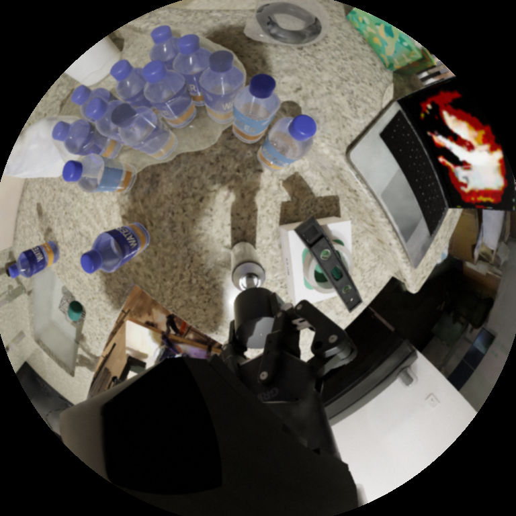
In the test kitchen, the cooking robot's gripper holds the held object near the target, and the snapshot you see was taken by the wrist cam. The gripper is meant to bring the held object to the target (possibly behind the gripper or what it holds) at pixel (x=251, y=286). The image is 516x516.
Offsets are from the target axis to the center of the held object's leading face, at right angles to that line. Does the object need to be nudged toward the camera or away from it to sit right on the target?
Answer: Toward it

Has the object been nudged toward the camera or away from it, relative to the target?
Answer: Away from it

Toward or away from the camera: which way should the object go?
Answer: Toward the camera

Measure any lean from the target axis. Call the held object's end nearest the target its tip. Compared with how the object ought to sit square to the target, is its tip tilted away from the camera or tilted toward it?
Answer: Toward it
